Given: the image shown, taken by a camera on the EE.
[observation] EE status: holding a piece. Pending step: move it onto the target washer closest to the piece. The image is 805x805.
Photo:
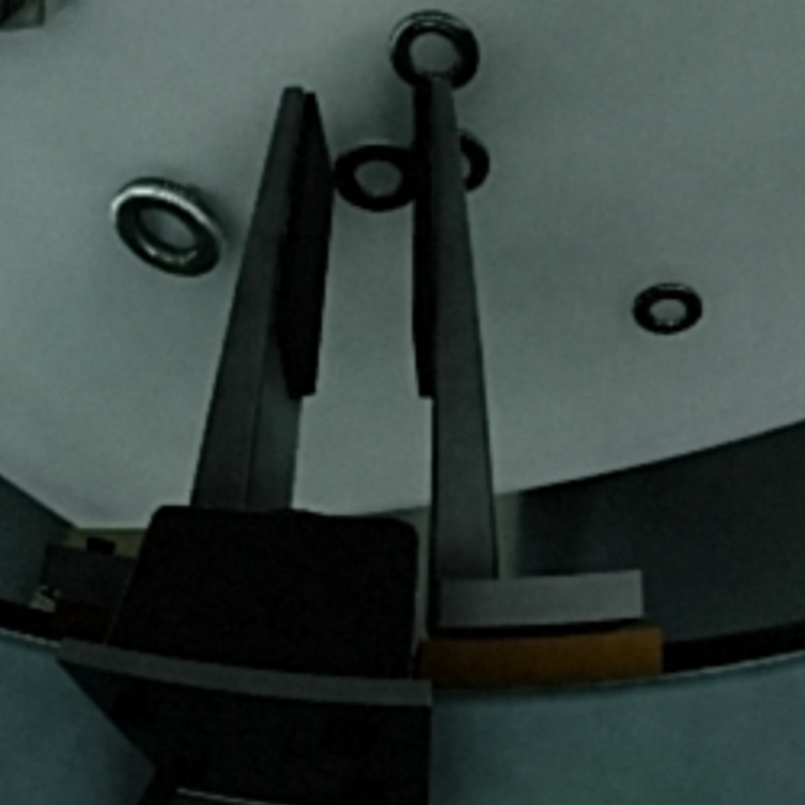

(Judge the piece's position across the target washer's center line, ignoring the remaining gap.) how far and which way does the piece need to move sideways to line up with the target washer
14.4 mm right

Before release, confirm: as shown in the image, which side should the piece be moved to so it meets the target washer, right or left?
Right

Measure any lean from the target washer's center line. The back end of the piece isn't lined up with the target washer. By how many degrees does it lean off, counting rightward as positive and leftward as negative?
+11°

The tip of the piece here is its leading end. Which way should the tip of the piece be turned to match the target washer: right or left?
Right

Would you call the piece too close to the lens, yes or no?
Yes

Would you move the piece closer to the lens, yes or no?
No
